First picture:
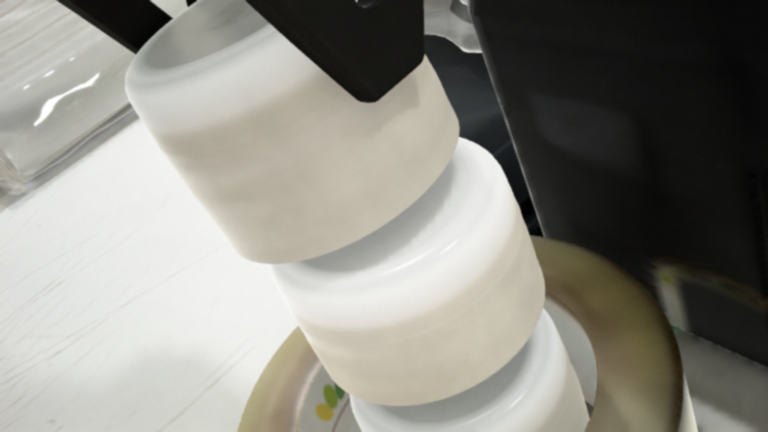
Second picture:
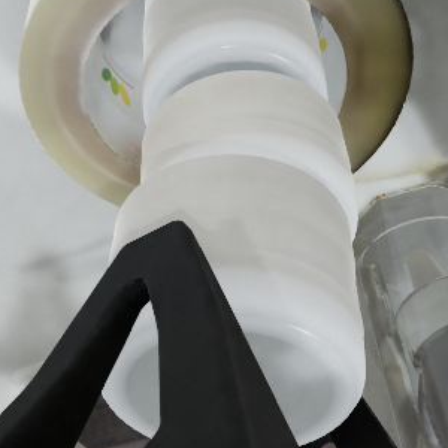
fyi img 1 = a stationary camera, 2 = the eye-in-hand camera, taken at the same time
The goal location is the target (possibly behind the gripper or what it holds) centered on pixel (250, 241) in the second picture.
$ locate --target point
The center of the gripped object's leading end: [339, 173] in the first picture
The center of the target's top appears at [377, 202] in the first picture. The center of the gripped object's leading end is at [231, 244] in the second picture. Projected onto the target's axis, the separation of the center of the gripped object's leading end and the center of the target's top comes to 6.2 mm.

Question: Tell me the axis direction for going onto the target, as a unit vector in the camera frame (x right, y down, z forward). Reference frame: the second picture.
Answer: [-0.01, -0.72, 0.70]

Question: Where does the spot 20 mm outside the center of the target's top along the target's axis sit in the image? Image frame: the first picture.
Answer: [339, 123]

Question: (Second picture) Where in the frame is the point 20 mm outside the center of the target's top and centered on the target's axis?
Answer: [256, 309]

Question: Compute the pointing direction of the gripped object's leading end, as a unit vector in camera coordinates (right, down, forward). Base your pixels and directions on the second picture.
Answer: [0.06, -0.69, 0.72]

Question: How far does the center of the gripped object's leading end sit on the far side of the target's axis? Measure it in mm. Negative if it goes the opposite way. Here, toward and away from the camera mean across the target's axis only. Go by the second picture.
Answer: -7

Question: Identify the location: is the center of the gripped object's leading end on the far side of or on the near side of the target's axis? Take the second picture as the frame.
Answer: Near side

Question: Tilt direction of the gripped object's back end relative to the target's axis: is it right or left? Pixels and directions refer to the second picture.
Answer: Left

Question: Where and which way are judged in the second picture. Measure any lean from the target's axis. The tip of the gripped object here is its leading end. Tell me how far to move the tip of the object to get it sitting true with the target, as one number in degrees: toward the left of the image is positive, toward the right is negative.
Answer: 4°

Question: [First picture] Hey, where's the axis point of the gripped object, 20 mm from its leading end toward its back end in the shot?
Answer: [292, 94]

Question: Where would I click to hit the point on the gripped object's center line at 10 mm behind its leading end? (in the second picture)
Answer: [230, 277]

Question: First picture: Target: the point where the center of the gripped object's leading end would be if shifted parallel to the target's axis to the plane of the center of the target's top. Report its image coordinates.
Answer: [351, 196]

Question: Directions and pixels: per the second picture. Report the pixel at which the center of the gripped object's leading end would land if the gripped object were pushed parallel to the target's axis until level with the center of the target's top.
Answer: [230, 223]

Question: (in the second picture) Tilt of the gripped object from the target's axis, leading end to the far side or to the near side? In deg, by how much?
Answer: Far side, 3°

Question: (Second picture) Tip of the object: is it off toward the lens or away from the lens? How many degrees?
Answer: Away from the lens, 3°

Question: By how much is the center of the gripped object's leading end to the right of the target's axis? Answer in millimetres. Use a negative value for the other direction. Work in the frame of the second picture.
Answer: -4

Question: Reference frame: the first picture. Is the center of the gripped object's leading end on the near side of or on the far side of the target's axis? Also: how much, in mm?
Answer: Far side, 7 mm

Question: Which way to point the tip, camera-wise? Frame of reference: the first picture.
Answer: Away from the camera.

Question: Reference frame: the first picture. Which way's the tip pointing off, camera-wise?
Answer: Toward the camera.
